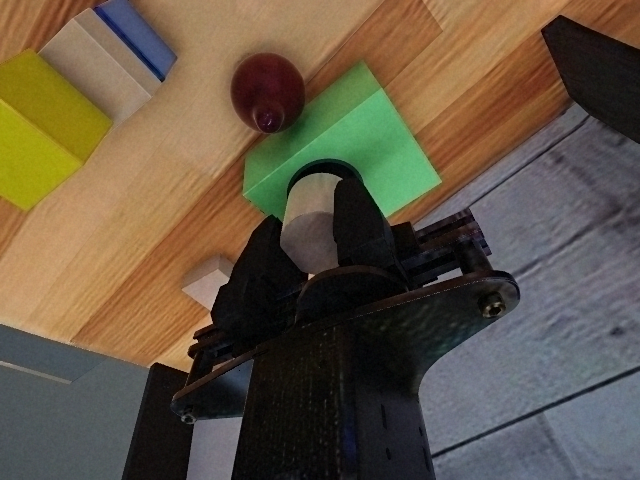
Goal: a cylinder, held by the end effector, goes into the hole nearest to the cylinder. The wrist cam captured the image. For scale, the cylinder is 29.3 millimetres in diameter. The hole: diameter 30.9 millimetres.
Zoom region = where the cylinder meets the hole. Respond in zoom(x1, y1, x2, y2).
zoom(230, 130, 390, 290)
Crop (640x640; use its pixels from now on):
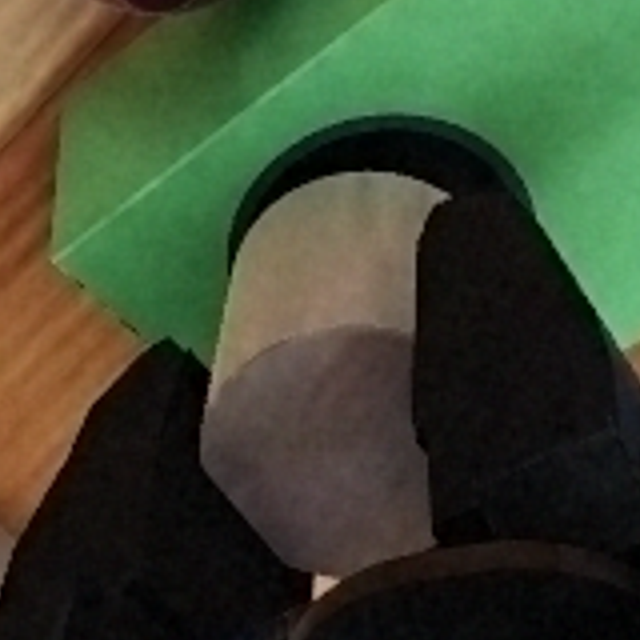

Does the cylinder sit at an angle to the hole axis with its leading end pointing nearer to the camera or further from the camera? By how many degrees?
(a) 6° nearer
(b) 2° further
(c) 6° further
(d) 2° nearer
c

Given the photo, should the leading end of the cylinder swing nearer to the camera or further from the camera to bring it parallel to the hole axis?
nearer

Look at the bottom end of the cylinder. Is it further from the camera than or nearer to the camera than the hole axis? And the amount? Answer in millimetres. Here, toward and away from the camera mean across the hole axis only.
nearer, 1 mm

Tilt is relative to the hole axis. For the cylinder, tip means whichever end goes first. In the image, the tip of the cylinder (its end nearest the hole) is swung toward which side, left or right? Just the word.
right

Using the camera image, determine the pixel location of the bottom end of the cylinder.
(368, 293)

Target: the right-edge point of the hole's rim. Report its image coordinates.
(520, 225)

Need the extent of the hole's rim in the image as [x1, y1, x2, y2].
[244, 129, 520, 364]

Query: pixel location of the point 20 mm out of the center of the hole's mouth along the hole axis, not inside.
(407, 364)

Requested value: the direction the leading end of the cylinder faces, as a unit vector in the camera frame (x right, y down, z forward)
[0.03, -0.59, 0.80]

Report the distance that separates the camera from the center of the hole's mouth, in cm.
16.7 cm

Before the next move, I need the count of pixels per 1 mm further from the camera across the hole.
7.5

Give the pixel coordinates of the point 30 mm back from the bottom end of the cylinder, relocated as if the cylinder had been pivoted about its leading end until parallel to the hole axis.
(405, 481)

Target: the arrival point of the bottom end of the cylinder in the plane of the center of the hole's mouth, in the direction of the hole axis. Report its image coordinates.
(361, 254)
